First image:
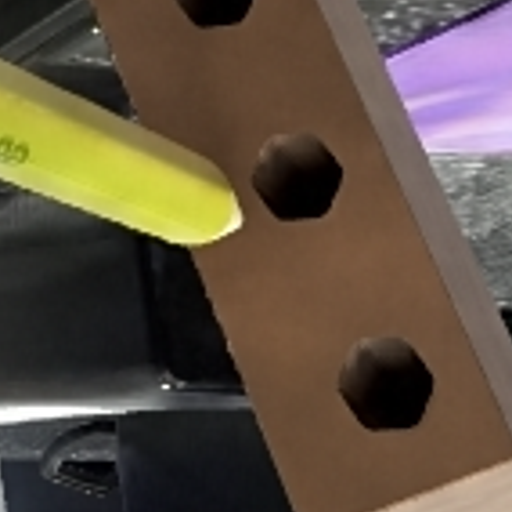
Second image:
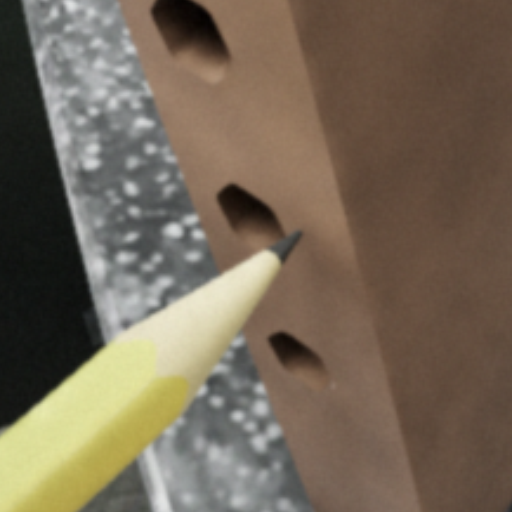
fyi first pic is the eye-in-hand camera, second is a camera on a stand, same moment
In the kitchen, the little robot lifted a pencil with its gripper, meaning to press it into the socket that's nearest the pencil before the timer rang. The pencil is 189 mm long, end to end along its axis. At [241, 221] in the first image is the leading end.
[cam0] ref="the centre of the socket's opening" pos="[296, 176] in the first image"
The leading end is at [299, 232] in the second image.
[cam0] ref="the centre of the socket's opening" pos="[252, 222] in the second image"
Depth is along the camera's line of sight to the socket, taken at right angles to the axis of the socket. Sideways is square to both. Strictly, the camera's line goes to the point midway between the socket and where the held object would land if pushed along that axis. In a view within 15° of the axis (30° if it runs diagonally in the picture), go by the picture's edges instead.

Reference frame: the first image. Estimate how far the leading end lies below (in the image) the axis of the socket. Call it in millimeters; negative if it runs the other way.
3.5
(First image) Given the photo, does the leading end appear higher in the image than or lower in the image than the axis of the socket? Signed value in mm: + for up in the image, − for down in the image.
-3.5
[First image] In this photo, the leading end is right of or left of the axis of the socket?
left
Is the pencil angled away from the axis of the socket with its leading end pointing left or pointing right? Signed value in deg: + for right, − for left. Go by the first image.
2
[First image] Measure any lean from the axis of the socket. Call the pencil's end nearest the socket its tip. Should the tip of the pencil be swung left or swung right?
It should be swung left.
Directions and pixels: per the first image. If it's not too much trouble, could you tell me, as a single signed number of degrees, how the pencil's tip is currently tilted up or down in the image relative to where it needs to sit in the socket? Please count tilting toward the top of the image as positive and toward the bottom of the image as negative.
+5°
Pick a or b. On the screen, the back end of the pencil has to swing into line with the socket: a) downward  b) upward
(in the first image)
b
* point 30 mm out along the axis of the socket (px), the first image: [219, 98]
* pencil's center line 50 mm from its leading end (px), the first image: [72, 149]
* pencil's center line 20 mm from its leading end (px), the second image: [115, 405]
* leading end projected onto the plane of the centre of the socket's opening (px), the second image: [302, 229]
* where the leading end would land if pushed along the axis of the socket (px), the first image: [242, 222]
